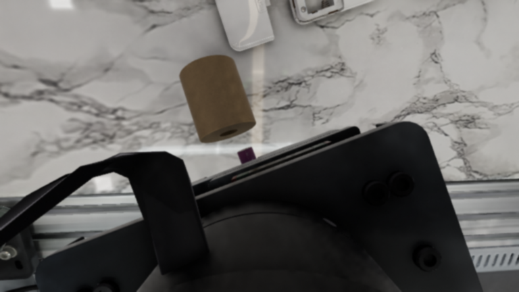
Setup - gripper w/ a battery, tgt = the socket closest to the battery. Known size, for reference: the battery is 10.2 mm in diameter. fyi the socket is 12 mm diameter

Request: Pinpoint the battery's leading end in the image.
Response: [244, 148]

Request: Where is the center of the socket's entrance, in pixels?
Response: [228, 132]

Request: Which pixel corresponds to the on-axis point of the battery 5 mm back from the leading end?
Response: [247, 156]

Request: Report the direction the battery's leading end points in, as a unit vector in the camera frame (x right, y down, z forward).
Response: [-0.36, -0.93, -0.08]

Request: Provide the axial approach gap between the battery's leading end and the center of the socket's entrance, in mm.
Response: 13.3 mm

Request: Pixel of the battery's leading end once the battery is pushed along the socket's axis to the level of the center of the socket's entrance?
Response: [237, 129]

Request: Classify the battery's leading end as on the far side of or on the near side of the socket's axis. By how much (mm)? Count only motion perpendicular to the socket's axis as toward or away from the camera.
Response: Can't tell exactly from this view: probably between 7.0 mm to the near side and 6.0 mm to the far side. A closer look or another angle would help.

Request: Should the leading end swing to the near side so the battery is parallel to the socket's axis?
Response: No

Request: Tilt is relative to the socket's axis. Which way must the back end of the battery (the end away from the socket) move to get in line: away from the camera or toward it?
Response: Toward it

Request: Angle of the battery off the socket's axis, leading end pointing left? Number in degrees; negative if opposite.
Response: 2.9
